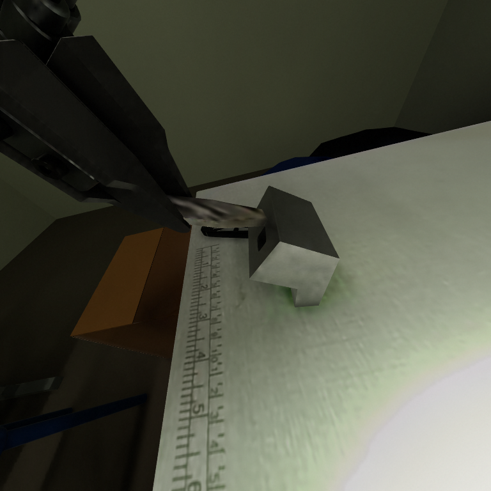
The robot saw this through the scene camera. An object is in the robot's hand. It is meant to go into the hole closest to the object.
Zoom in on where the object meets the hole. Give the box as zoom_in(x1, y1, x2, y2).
zoom_in(200, 180, 300, 280)
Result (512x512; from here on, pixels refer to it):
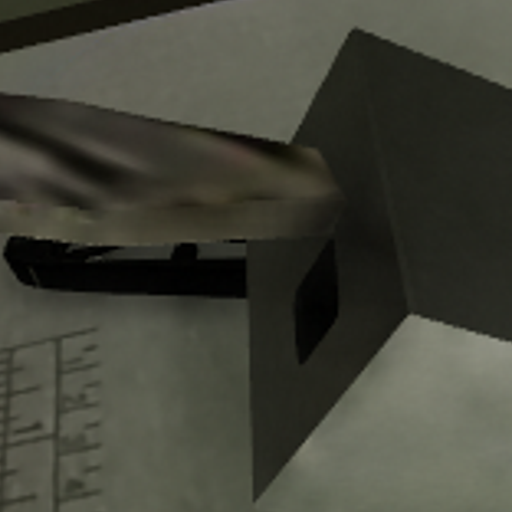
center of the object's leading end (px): (339, 207)
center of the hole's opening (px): (315, 302)
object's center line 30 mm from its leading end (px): (27, 163)
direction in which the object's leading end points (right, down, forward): [0.99, 0.13, 0.08]
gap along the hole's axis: 1.1 mm
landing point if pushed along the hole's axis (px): (349, 211)
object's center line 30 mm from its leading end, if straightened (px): (30, 108)
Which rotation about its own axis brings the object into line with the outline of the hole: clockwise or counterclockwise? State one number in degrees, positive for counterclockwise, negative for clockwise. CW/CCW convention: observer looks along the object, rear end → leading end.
17
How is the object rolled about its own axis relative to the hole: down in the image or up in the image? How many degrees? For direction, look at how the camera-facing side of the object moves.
down, 17°
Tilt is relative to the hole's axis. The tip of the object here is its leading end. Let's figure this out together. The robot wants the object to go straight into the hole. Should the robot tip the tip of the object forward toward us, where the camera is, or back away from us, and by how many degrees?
Back away from us, 11 degrees.
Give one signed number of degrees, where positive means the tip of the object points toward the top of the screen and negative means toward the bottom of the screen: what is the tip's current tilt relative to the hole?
9
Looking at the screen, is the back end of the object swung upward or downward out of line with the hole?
downward
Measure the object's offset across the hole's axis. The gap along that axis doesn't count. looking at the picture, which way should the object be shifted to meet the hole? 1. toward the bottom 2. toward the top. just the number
1
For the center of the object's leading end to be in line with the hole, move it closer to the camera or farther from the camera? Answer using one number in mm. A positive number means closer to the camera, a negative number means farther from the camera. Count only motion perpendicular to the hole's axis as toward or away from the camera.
-1.3
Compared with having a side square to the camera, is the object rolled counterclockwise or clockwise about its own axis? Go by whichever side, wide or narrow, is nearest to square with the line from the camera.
counterclockwise
